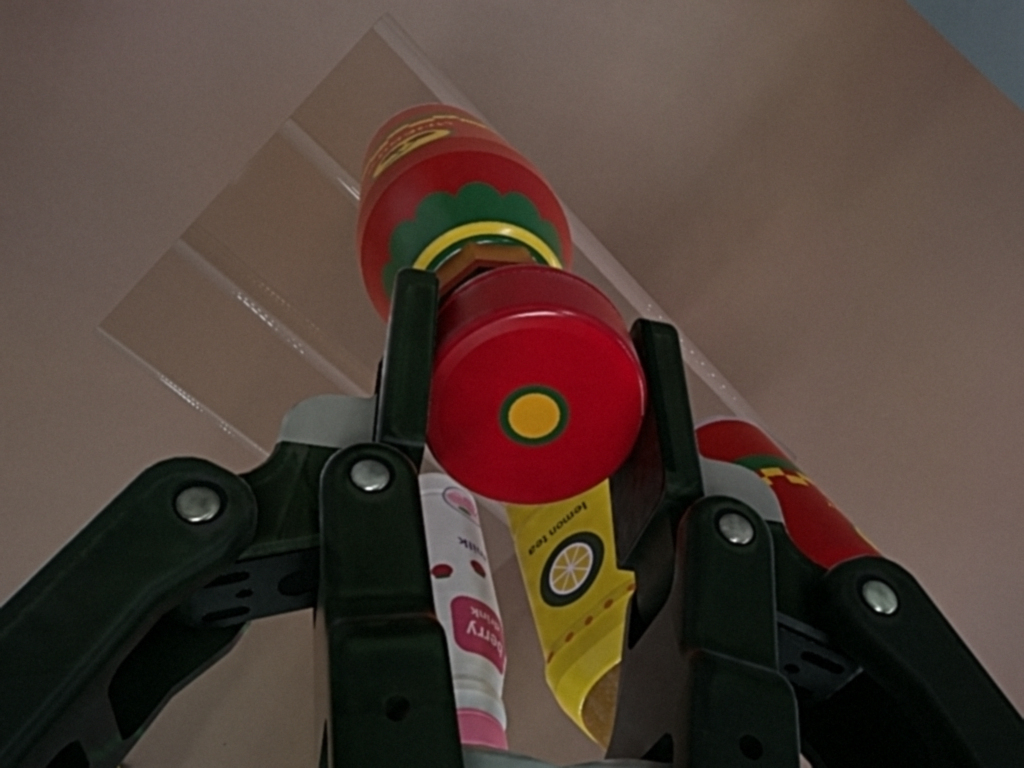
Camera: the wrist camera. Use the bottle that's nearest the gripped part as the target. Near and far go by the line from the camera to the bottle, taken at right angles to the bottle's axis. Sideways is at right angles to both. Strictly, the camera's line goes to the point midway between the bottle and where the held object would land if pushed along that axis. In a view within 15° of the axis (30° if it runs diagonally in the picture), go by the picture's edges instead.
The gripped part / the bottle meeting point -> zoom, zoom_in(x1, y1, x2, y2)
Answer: zoom_in(290, 190, 640, 540)
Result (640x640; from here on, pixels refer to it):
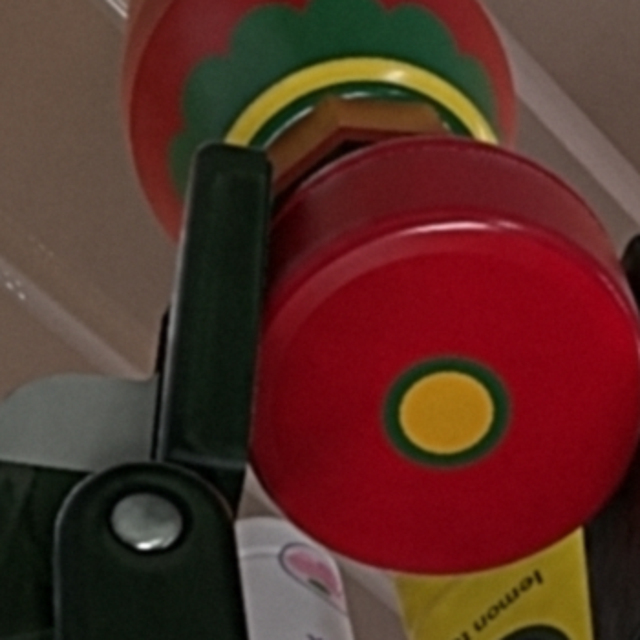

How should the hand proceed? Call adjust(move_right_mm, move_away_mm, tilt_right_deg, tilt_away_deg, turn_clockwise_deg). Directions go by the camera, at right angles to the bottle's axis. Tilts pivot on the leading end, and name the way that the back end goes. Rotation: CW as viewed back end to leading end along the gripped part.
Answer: adjust(-2.5, 1.4, 7, -2, 0)
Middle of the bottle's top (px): (380, 258)
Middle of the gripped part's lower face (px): (431, 312)
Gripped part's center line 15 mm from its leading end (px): (443, 389)
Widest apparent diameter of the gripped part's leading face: 382 px
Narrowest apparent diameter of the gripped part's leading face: 342 px
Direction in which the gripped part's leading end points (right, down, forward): [-0.05, -0.46, 0.88]
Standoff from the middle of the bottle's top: 22 mm
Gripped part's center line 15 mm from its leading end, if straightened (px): (461, 377)
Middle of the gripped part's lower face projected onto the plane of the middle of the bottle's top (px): (396, 237)
